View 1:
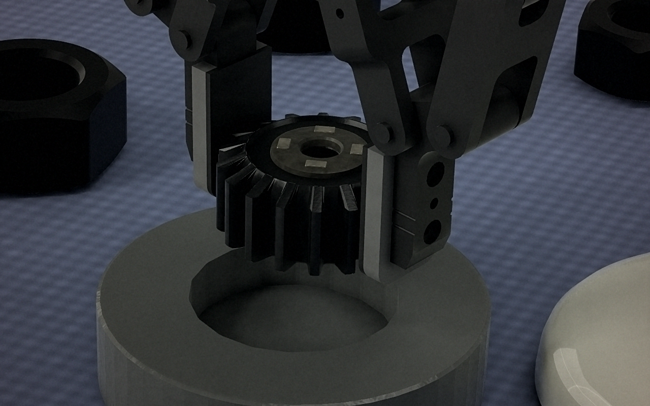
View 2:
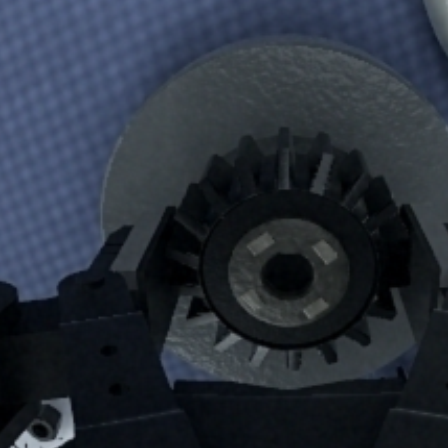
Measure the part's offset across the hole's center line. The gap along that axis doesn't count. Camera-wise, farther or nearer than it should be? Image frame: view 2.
Nearer
